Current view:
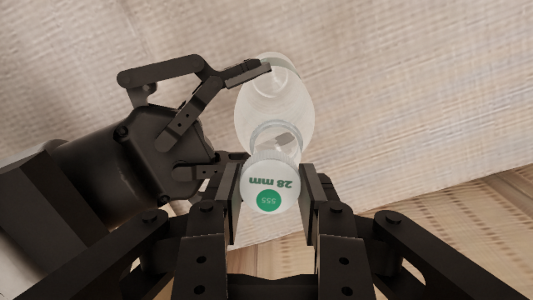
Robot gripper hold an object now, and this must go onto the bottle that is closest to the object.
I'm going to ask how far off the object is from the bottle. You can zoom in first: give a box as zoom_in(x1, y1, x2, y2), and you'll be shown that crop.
zoom_in(230, 120, 340, 230)
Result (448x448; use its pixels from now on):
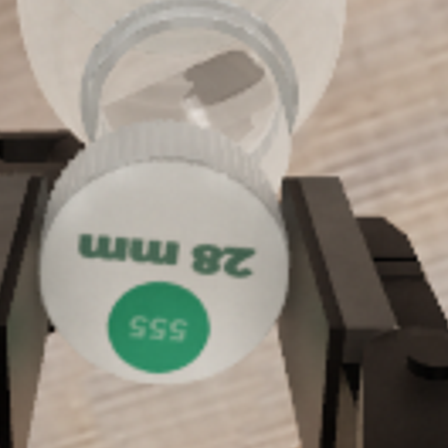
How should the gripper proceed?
Swing the object's back end 7.6° away from the viewer, pivoting on its leading end. Shift the object 0.4 cm to the right and 0.8 cm toward the viewer. Then guide it straight on.
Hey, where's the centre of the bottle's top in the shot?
[192, 152]
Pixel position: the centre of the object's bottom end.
[163, 231]
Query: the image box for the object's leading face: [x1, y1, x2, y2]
[45, 118, 281, 337]
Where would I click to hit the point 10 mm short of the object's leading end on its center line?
[164, 264]
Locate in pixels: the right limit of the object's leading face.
[282, 226]
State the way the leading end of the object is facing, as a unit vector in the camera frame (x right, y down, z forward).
[0.00, -0.30, 0.95]
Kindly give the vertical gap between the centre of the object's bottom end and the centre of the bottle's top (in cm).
0.7
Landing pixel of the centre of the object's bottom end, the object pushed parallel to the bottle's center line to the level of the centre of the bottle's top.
[162, 203]
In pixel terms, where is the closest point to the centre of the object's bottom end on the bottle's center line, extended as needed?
[194, 178]
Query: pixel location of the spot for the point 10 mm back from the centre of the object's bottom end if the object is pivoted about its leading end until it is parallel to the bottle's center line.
[163, 273]
